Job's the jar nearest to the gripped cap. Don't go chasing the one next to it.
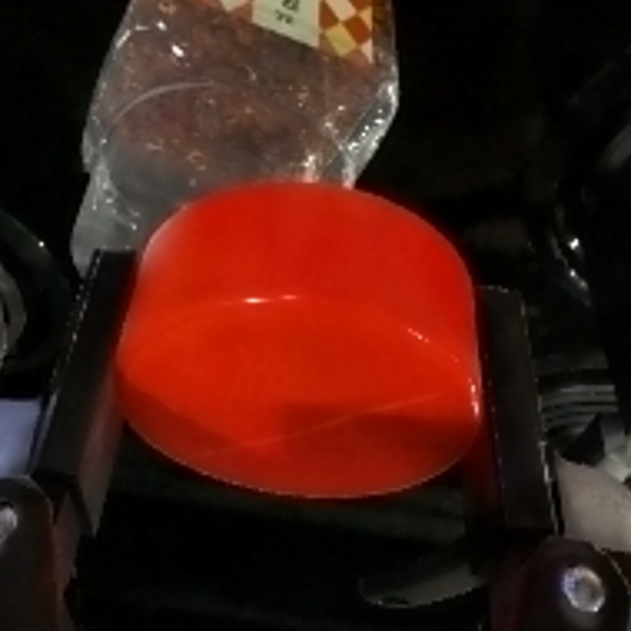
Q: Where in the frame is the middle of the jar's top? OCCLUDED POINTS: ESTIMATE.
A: (208, 270)
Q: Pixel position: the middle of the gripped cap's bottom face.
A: (303, 297)
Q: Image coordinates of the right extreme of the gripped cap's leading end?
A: (468, 320)
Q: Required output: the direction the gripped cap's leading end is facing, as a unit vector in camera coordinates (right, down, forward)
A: [0.10, -0.65, 0.75]
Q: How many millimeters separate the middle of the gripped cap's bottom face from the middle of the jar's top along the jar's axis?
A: 7 mm
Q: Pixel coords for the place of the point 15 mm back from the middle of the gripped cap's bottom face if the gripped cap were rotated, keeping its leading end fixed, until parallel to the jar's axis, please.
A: (298, 379)
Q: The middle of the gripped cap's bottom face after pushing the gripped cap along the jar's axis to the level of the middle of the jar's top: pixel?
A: (305, 262)
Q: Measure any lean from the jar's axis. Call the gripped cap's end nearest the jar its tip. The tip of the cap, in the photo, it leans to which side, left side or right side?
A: right
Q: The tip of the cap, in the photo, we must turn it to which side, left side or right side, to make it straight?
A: left
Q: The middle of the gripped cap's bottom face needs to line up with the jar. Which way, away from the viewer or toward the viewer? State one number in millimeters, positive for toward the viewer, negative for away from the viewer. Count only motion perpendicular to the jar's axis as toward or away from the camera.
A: -6
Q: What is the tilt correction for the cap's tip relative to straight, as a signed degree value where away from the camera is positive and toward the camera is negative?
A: -4°
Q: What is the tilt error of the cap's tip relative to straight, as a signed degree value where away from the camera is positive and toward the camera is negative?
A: +4°
